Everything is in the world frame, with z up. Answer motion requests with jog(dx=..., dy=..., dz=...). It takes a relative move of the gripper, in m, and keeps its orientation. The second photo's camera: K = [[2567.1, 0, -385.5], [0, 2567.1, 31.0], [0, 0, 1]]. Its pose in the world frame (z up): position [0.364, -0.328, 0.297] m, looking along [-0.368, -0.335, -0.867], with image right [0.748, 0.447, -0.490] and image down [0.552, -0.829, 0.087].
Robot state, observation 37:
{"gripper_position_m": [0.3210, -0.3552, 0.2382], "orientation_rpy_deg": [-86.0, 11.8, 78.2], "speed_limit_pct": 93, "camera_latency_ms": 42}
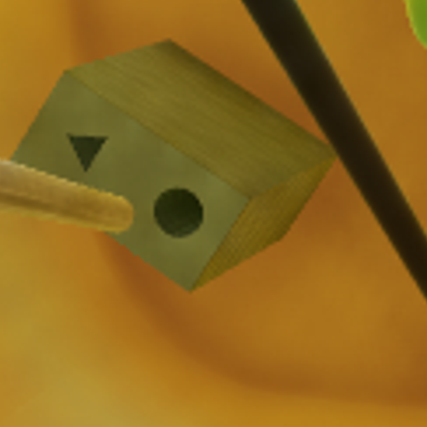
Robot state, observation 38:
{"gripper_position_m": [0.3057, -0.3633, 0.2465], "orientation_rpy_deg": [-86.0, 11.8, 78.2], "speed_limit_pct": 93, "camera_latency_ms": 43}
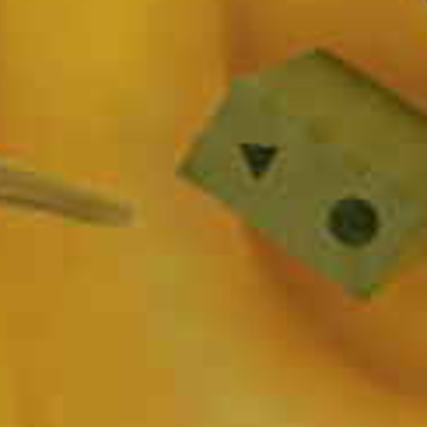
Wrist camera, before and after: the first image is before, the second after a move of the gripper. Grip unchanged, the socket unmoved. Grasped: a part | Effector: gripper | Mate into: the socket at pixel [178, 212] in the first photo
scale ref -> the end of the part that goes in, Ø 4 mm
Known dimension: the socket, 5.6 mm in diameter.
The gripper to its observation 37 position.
jog(dx=0.0153, dy=0.0081, dz=-0.0083)
